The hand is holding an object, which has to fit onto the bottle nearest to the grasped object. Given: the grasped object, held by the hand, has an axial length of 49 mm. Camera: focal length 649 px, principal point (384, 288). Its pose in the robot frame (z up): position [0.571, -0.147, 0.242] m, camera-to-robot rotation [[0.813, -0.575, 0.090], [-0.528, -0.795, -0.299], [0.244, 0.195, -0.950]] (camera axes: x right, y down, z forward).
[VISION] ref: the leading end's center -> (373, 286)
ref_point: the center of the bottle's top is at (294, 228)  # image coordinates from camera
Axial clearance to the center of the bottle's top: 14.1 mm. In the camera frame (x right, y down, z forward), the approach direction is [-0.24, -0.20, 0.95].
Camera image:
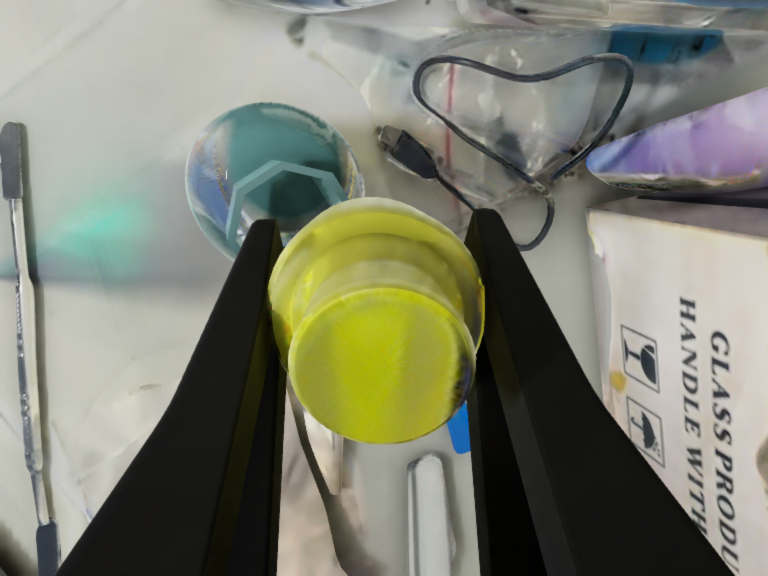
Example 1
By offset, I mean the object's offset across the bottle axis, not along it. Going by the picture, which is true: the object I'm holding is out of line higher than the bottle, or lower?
lower
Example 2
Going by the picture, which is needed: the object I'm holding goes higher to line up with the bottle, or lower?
higher
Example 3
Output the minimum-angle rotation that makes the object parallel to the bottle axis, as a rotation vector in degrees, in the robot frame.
[9, 9, 0]
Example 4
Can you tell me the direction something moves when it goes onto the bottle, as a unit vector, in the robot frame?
[0.00, 0.00, -1.00]
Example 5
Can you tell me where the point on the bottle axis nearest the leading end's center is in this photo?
(304, 238)
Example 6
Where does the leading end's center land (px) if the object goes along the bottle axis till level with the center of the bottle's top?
(355, 271)
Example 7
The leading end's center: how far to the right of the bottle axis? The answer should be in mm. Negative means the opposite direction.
10.9
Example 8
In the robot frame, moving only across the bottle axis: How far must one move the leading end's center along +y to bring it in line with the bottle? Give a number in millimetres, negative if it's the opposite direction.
12.8
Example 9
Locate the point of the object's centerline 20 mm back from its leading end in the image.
(375, 310)
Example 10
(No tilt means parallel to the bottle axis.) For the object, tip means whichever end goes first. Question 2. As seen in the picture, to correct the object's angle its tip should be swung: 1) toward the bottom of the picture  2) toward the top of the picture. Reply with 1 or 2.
2
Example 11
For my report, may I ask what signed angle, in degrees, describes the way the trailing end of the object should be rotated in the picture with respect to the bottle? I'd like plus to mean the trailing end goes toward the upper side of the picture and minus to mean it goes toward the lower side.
-2.6°
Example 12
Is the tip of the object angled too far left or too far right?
Too far right
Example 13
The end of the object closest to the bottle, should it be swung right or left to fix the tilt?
It should be swung left.
